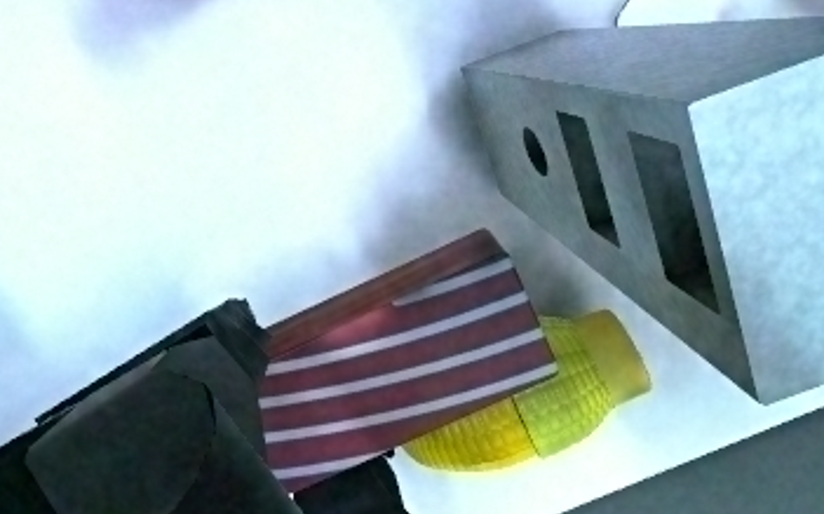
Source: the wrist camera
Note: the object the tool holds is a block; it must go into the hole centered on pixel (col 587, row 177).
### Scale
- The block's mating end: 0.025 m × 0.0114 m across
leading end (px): (524, 297)
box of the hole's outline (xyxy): [555, 110, 621, 250]
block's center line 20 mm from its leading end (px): (418, 345)
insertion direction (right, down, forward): [0.94, -0.34, 0.00]
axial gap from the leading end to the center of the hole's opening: 21.1 mm
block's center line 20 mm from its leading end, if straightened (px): (414, 337)
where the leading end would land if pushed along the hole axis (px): (639, 255)

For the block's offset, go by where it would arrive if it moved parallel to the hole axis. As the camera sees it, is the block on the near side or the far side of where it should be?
the near side

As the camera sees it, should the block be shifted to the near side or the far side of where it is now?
the far side

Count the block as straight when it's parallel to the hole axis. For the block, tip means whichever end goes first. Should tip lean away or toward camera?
away

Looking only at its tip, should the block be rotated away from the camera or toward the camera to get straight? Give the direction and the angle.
Away from the camera, 4°

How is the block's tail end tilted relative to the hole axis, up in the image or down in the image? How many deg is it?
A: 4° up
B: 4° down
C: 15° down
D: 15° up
B

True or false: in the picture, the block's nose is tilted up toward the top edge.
True
